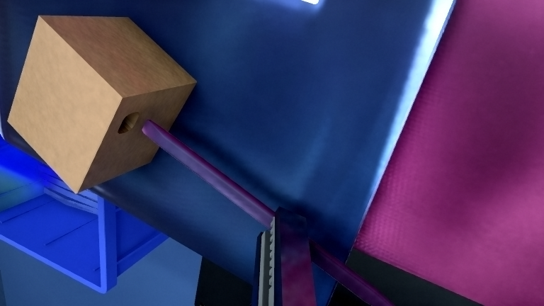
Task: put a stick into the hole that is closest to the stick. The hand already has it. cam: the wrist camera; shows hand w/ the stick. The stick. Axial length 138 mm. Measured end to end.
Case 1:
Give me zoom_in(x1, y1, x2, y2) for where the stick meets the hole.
zoom_in(90, 60, 210, 180)
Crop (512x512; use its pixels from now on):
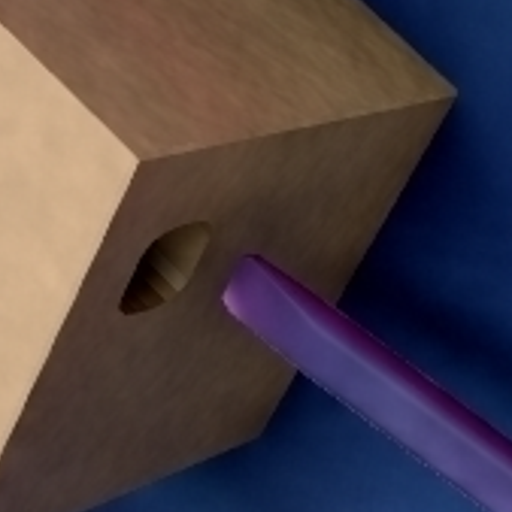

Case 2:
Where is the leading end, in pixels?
[233, 275]

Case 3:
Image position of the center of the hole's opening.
[166, 268]

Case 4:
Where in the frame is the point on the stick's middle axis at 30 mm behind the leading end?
[467, 451]

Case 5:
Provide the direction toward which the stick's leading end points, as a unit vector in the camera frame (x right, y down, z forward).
[-0.80, -0.59, 0.10]

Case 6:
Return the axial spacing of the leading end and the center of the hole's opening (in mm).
5 mm

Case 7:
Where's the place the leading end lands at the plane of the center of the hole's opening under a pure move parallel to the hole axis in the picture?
[202, 245]

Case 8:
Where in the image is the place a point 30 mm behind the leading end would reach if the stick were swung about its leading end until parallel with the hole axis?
[440, 479]

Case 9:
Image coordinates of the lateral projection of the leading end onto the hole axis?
[197, 299]

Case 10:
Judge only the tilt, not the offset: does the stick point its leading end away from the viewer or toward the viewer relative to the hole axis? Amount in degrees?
Toward, 1.3°

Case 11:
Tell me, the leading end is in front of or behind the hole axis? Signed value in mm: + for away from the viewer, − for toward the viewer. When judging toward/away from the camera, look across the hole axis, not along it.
2

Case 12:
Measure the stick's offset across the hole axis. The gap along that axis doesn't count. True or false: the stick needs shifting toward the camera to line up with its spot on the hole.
True

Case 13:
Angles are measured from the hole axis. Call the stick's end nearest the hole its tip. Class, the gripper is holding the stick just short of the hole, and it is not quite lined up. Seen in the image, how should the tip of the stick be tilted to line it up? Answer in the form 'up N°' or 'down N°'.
up 7.2°

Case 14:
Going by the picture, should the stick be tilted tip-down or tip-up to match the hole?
tip-up
